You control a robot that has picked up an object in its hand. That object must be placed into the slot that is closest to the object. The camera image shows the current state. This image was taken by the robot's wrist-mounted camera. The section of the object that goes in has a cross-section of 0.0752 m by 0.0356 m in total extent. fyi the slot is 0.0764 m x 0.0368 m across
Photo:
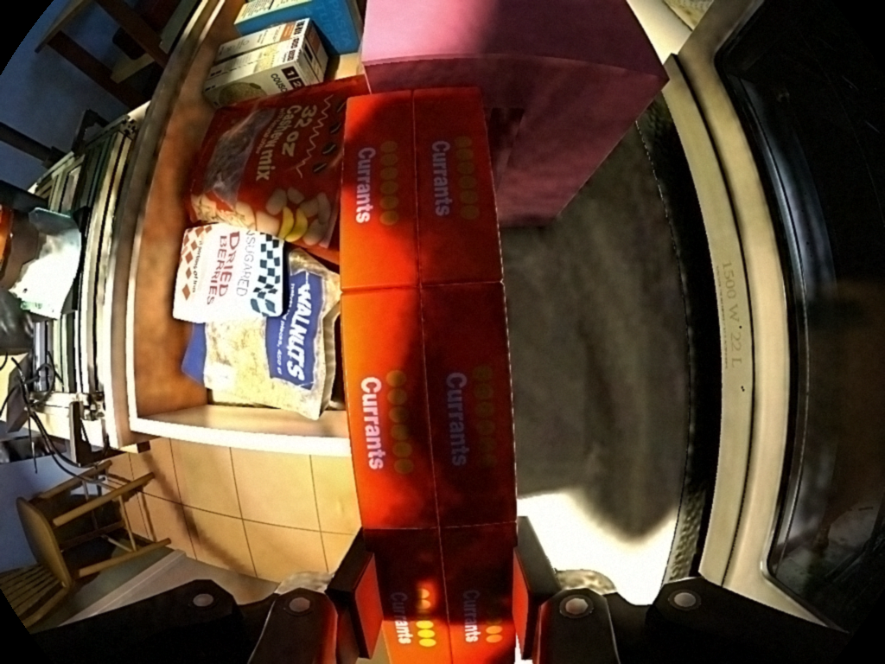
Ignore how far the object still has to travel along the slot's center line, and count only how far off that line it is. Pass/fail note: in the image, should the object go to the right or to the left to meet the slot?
To the right
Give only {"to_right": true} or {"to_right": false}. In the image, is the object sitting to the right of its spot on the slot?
{"to_right": false}
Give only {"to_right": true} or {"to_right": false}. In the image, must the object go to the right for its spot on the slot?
{"to_right": true}
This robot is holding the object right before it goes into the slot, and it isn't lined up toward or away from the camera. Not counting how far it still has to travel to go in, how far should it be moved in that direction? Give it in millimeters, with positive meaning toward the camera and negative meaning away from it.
-13.6 mm
